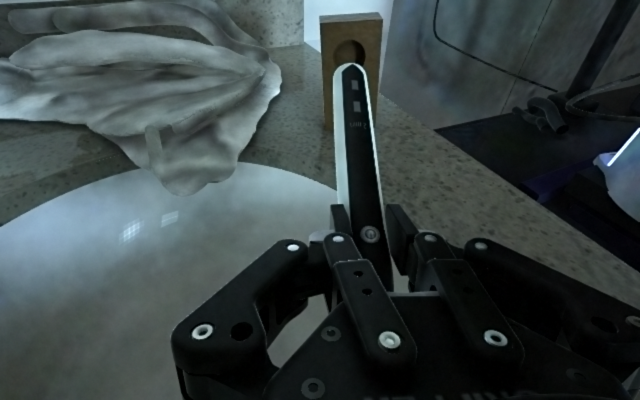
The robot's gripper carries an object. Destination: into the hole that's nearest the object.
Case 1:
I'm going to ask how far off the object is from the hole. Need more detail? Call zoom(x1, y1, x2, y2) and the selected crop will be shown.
zoom(240, 0, 420, 180)
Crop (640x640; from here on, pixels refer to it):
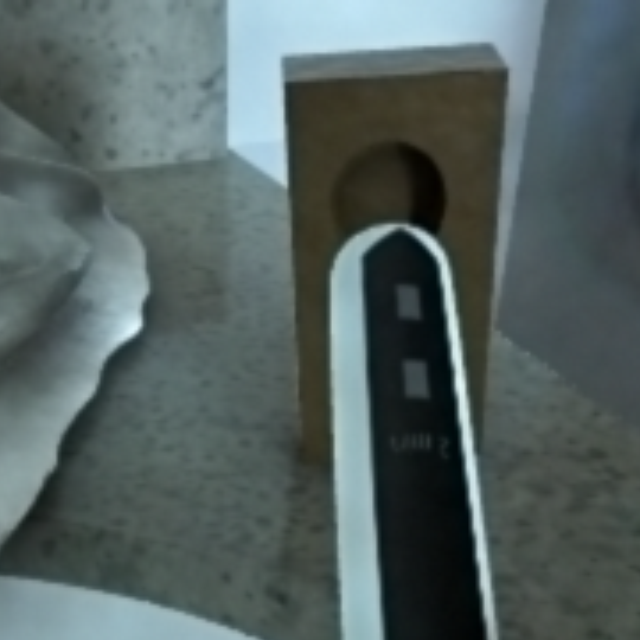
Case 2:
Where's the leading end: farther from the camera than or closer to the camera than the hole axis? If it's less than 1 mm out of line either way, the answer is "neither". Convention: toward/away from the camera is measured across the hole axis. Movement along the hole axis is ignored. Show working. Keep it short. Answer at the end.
Leading end at (388, 269), hole at (387, 205)
Gap along the axis ≈ 52.2 mm
Pushed straight in, it lands at (367, 184)
Its miss has a component of 26.6 px closer to the camera
Scale that way ≈ 4.36 px/mm
Offset = 26.6 / 4.36 = 6.1 mm
=> Closer
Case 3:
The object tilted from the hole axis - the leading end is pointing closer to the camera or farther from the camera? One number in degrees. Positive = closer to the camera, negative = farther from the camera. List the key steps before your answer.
Leading end at (388, 269)
50 mm back along its center line: (407, 466)
If it were straight, that would be at (417, 383)
The difference has a component of 85.9 px farther from the camera
At about 5.18 px/mm, that's 85.9 / 5.18 = 16.6 mm
Its back end leans asin(16.6 / 50) = 19° that way, so its leading end points closer to the camera
=> 19
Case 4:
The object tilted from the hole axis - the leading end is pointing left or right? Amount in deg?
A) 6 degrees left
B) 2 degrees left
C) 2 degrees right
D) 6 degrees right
D
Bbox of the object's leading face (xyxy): [331, 220, 445, 314]
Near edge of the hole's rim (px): (371, 144)
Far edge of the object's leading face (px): (402, 311)
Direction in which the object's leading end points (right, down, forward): [-0.03, -0.89, 0.46]
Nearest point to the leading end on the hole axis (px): (412, 292)
